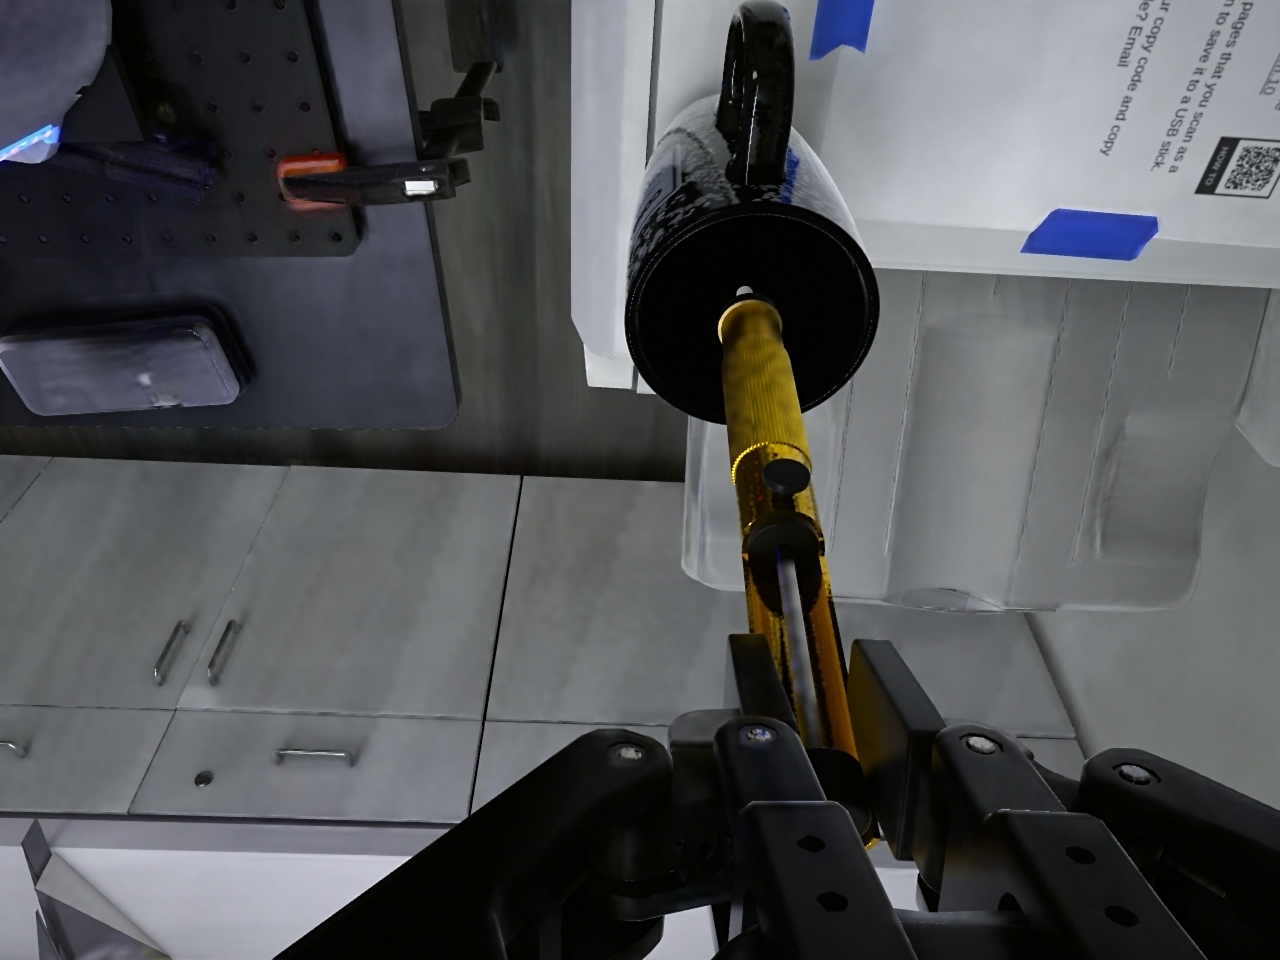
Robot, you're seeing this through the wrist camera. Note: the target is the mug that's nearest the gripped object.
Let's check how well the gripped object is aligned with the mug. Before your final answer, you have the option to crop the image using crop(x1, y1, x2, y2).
crop(500, 0, 1080, 580)
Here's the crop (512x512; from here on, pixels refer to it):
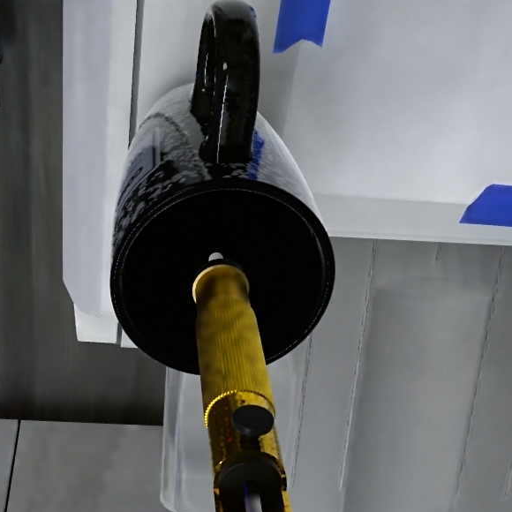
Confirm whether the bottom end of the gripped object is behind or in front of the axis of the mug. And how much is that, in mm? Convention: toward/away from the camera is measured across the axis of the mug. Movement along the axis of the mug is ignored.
in front, 14.3 mm
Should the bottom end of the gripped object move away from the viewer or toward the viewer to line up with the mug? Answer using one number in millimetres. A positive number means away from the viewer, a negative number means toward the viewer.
14.3
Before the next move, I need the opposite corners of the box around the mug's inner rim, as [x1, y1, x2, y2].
[118, 190, 326, 371]
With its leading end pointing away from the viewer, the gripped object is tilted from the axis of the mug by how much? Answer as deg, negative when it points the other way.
1
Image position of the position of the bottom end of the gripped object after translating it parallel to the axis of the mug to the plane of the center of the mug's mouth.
[215, 256]
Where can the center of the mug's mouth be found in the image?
[221, 288]
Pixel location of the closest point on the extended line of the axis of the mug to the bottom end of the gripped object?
[222, 290]
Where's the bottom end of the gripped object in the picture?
[215, 258]
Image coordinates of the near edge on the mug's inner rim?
[206, 191]
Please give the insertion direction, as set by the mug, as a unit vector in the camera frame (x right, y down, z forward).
[0.01, -0.64, 0.76]
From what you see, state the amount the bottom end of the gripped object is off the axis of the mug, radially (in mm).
14.3 mm
